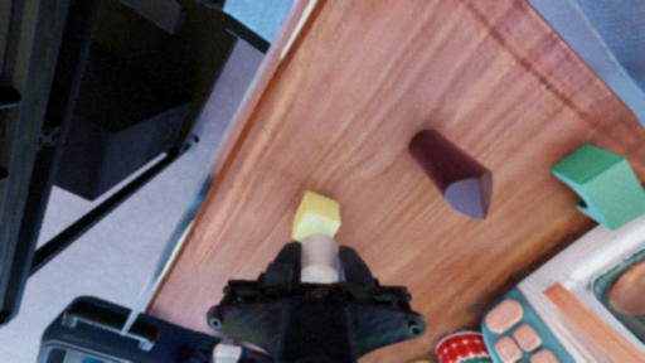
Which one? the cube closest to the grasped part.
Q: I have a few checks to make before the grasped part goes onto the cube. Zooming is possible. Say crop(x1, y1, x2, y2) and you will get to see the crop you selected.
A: crop(250, 190, 380, 320)
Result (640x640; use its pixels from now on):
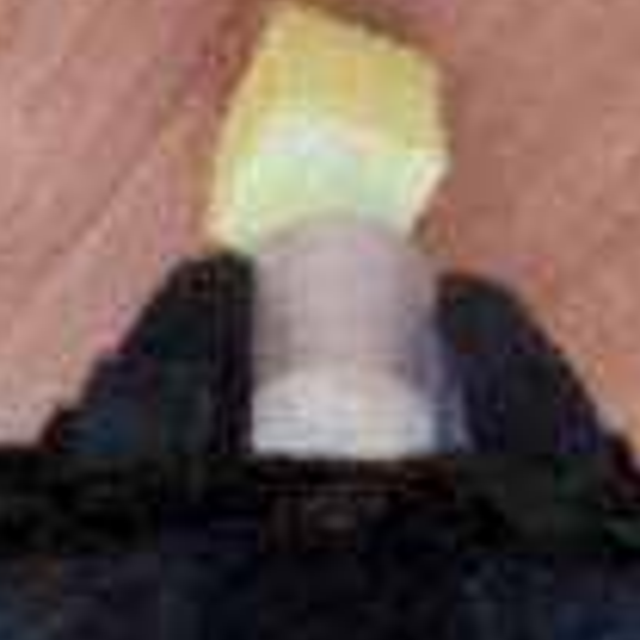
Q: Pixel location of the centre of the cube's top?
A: [324, 200]
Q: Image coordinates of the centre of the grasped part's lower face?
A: [337, 284]
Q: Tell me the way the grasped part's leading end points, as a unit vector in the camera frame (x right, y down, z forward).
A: [0.00, -0.49, 0.87]
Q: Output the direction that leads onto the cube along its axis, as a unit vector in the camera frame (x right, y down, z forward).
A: [-0.01, -0.47, 0.88]
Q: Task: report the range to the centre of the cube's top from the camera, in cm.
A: 20.4 cm
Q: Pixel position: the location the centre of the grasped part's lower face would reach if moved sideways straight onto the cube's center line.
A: [324, 236]
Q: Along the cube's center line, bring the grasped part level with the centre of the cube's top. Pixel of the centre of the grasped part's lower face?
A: [337, 247]
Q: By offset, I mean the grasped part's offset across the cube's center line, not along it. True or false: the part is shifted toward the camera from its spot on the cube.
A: False
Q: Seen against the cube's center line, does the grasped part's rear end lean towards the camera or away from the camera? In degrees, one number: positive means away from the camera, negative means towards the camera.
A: +1
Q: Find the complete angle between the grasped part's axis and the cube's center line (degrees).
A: 1
